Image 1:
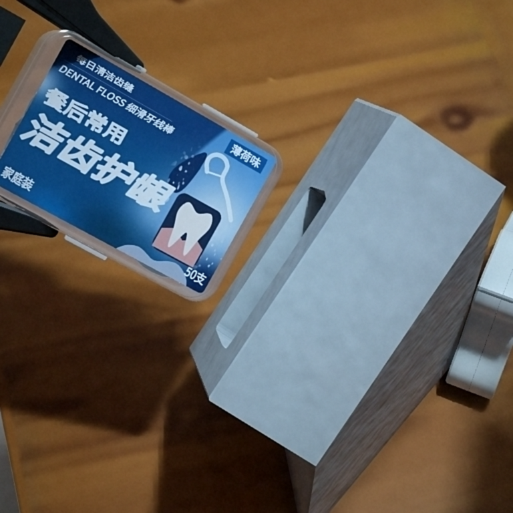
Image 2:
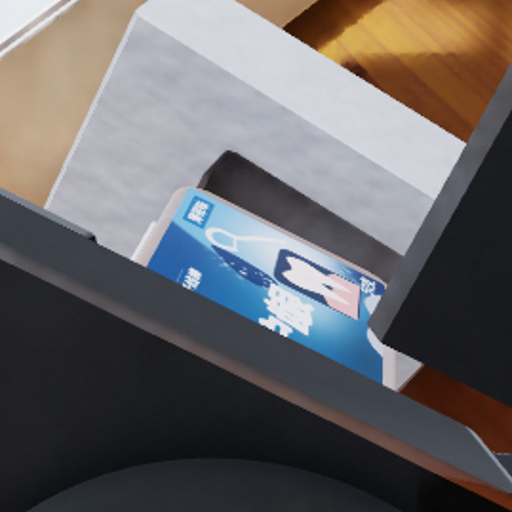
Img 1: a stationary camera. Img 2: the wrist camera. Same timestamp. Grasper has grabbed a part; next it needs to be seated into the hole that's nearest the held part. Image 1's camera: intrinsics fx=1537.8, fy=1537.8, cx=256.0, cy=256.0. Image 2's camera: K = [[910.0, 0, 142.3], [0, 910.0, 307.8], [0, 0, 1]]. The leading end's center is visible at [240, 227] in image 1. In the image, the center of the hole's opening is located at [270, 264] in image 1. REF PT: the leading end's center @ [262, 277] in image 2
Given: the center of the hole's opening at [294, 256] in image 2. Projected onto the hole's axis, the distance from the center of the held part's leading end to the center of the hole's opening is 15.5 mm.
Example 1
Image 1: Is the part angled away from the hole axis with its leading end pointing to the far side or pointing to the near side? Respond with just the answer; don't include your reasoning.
Far side

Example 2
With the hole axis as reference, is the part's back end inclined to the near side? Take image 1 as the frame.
Yes

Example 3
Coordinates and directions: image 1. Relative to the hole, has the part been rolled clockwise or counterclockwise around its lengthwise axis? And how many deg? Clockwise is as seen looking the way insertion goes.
Counterclockwise, 4°

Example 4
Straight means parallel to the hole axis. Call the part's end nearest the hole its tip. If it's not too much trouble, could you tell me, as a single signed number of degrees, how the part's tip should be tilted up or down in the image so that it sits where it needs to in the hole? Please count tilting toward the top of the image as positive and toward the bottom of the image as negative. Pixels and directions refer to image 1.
-4°
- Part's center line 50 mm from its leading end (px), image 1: [115, 159]
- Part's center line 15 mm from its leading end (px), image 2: [254, 305]
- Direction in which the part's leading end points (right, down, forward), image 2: [0.23, -0.48, 0.85]
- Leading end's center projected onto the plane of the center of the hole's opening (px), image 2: [275, 248]
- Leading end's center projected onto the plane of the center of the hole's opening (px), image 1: [277, 251]

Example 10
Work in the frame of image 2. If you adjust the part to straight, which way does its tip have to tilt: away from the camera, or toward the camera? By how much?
Toward the camera, 5 degrees

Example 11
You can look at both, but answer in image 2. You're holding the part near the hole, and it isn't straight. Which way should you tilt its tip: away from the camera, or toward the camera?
toward
